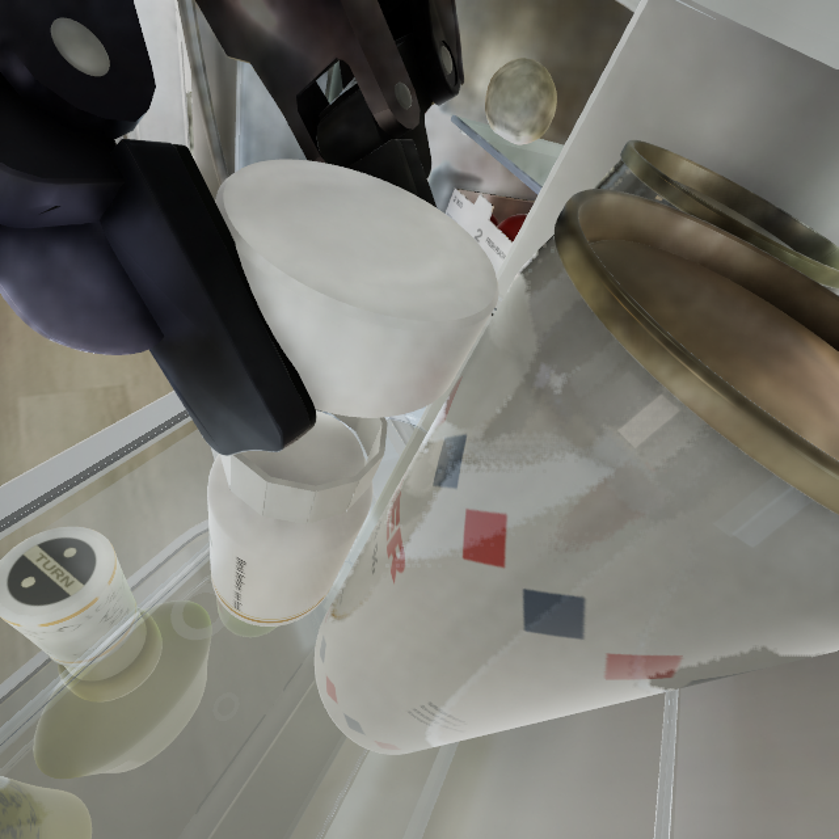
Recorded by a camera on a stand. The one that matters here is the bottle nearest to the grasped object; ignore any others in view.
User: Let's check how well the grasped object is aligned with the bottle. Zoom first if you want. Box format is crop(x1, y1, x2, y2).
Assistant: crop(70, 110, 560, 600)
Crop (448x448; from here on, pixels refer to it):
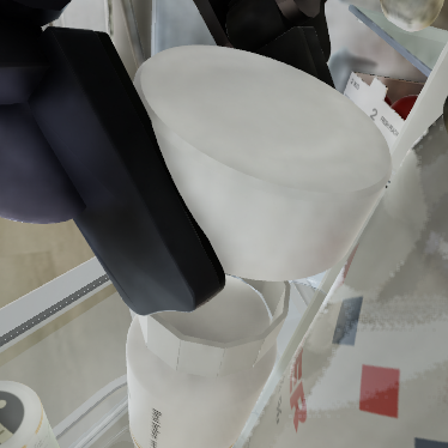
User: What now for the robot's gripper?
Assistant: Move the grasped object 0.22 cm to the left and 0.15 cm away from the viewer. Then push it straight on.
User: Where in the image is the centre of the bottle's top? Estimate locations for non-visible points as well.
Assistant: (220, 283)
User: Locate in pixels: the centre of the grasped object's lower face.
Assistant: (252, 196)
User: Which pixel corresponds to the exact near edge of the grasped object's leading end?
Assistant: (233, 277)
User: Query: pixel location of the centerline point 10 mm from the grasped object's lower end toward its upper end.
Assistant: (265, 153)
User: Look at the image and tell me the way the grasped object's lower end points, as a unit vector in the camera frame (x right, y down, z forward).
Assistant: [-0.35, 0.62, 0.70]
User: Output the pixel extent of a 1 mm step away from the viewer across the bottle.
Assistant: 3.0
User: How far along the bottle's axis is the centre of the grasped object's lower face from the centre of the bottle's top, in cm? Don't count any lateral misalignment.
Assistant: 3.04 cm
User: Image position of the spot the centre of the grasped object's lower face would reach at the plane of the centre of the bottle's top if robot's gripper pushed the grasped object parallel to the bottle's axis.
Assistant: (227, 289)
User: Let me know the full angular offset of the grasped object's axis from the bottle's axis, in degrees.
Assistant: 1.3
